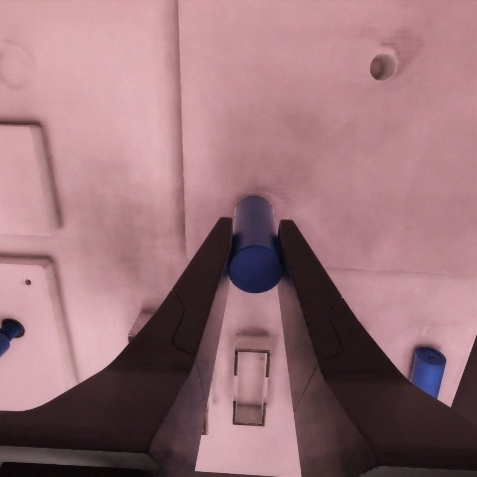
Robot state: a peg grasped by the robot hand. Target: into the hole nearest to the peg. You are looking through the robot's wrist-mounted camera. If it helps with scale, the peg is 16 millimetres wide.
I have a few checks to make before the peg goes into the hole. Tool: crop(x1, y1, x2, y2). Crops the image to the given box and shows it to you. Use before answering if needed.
crop(200, 170, 320, 290)
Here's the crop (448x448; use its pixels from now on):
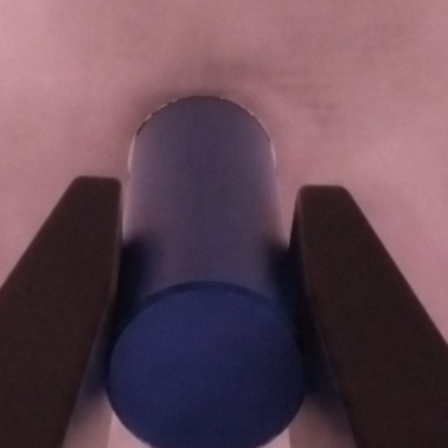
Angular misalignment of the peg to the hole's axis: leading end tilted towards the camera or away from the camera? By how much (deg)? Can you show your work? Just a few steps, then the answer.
If it were straight, the peg would be seen about 18° from end-on
It's seen about 19° from end-on
Its tail end leans 19 - 18 = 1° away from the camera, so its leading end points towards the camera
=> Towards, 1°
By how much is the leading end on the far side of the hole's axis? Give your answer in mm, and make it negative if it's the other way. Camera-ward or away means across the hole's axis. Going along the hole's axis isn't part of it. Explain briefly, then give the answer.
Leading end at x=202, y=162, hole at x=201, y=168
Gap along the axis ≈ 3.3 mm
Pushed straight in, it lands at x=202, y=153
Its miss has a component of 14.8 px towards the camera
Scale that way ≈ 8.22 px/mm
Offset = 14.8 / 8.22 = 1.8 mm
=> -1.8
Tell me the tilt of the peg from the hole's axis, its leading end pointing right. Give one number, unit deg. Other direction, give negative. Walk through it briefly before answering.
Leading end at x=202, y=162
50 mm back along its center line: x=205, y=376
If it were straight, that would be at x=199, y=360
The difference has a component of 6.3 px right
At about 12.99 px/mm, that's 6.3 / 12.99 = 0.5 mm
Its tail end leans asin(0.5 / 50) = 1° that way, so its leading end points left
=> -1
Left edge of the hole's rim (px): x=127, y=167
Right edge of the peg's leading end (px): x=272, y=162
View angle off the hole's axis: 18°
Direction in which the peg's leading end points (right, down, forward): [0.04, -0.40, 0.92]
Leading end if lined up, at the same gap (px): x=201, y=177
